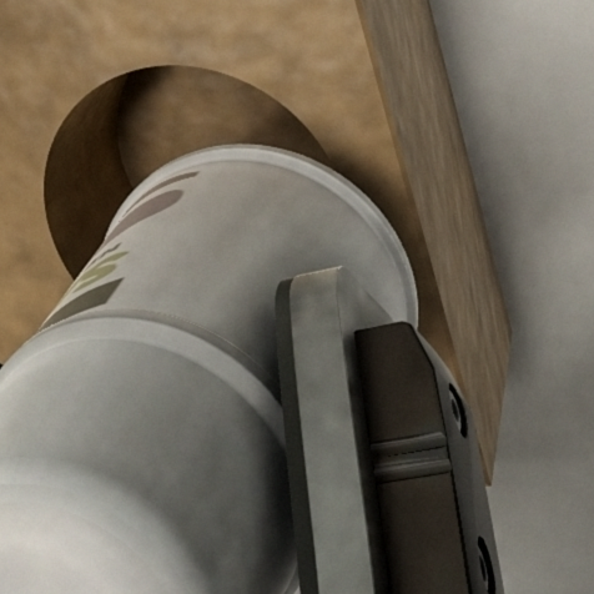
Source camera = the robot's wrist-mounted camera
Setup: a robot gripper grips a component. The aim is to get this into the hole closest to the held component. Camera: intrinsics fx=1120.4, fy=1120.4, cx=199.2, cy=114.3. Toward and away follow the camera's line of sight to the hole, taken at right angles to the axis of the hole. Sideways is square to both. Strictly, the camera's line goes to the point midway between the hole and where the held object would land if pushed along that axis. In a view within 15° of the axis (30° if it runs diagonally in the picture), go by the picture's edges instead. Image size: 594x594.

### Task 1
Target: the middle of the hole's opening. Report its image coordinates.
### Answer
(190, 219)
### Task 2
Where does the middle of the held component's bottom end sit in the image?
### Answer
(254, 298)
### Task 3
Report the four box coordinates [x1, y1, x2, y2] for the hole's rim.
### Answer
[44, 65, 350, 359]
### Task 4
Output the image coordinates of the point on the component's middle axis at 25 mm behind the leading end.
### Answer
(204, 381)
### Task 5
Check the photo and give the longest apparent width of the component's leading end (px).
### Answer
326
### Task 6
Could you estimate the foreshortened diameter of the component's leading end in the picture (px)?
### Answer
287
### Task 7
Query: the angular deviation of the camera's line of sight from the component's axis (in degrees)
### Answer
27.8
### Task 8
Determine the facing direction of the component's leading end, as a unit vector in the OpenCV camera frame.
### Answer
[0.29, -0.25, 0.92]
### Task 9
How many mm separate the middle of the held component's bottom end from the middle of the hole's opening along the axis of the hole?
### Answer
12.7 mm
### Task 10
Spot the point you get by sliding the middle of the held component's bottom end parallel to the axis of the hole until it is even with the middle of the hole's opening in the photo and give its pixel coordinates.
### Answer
(277, 257)
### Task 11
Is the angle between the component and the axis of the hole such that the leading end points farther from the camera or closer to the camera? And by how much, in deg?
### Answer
6.1° farther
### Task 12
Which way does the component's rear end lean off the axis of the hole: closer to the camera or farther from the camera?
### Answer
closer
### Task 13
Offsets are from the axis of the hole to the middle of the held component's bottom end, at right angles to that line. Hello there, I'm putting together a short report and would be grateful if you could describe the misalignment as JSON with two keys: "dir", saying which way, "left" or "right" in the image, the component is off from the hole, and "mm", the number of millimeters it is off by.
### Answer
{"dir": "right", "mm": 14.2}
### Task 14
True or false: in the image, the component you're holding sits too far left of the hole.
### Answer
False
